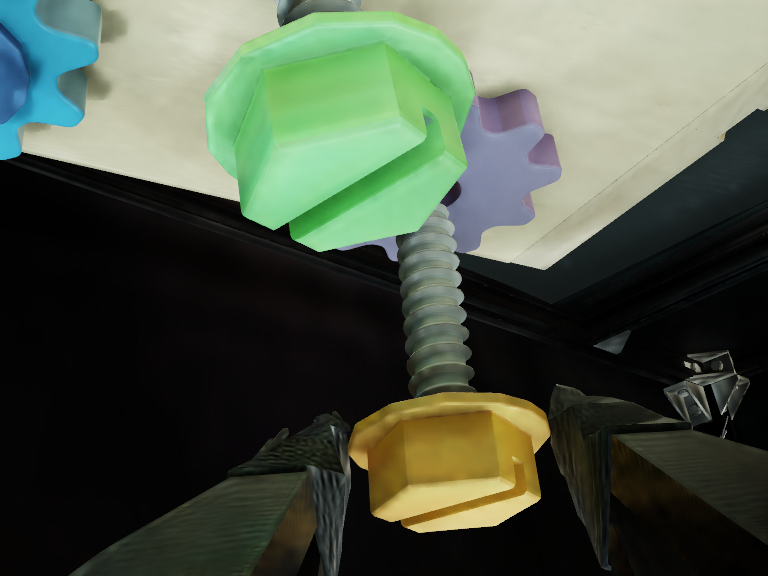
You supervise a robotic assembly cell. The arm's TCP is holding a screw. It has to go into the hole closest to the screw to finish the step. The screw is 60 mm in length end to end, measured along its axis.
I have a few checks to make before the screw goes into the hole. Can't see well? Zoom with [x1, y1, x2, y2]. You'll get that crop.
[240, 80, 580, 420]
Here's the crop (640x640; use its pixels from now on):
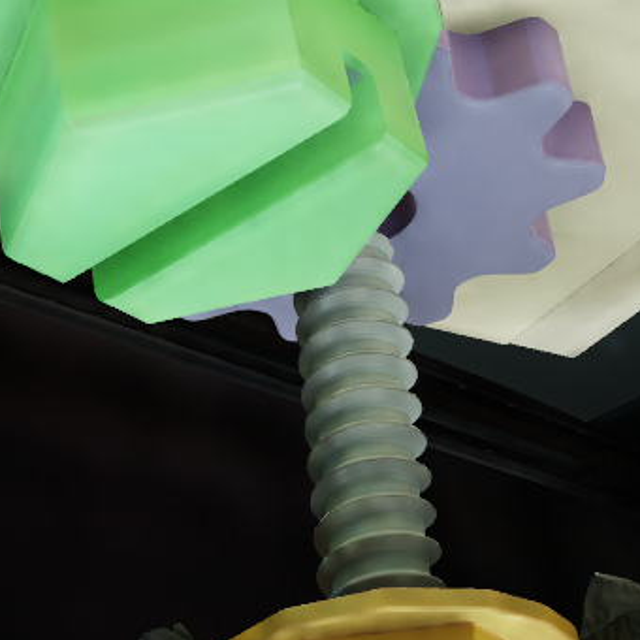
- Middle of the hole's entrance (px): (354, 215)
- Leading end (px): (341, 254)
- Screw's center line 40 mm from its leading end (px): (379, 596)
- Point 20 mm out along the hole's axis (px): (379, 377)
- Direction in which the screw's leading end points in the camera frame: [-0.06, -0.84, 0.54]
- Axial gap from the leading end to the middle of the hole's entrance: 4.9 mm
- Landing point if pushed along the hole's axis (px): (336, 216)
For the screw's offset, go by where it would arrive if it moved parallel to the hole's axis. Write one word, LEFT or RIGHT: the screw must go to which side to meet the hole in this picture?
RIGHT
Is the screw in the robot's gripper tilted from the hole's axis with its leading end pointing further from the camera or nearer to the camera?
Further
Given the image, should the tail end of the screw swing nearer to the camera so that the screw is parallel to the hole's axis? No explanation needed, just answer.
No
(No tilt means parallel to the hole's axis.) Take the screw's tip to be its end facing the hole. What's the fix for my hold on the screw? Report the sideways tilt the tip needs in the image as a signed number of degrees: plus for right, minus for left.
-2°
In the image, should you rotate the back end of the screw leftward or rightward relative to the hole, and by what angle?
Rightward, 2°
